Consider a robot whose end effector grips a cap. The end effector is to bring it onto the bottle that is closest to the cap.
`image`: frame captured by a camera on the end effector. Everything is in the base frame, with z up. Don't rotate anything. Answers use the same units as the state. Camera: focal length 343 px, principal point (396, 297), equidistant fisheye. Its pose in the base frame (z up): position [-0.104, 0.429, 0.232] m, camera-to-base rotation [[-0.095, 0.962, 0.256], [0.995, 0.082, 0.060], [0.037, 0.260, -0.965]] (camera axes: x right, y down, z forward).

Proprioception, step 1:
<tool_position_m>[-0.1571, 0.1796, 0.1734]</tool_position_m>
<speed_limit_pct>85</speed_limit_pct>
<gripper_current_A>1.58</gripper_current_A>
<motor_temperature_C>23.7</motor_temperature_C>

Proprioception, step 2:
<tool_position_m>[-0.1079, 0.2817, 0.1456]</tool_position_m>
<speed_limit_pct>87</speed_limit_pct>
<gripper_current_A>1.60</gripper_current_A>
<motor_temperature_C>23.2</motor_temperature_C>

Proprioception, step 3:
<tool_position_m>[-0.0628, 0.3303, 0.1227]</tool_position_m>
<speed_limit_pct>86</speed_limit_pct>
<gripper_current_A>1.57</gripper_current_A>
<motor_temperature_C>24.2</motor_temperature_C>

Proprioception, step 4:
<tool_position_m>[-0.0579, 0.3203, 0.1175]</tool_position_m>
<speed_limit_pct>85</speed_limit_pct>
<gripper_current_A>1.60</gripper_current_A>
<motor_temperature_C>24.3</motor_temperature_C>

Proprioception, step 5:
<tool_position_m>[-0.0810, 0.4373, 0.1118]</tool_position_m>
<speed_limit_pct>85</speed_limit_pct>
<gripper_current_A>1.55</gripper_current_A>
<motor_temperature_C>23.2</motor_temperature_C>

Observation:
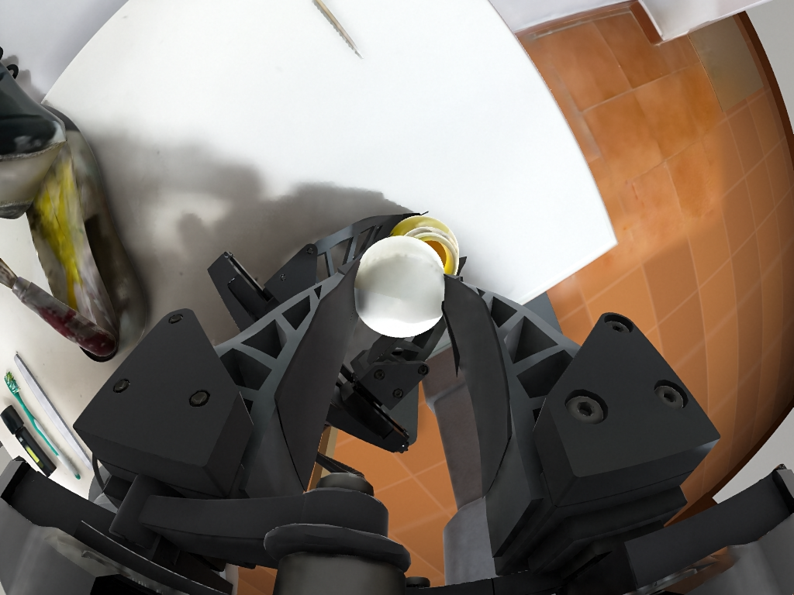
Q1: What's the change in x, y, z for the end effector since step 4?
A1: [-0.0231, 0.1170, -0.0057]

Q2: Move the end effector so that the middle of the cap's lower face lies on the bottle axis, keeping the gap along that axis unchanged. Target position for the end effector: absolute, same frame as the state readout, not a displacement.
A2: [-0.0823, 0.4513, 0.1118]

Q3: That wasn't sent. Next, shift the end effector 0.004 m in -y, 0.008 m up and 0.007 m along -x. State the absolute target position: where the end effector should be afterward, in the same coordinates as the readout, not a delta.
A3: [-0.0880, 0.4333, 0.1198]

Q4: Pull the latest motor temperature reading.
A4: 23.2 C
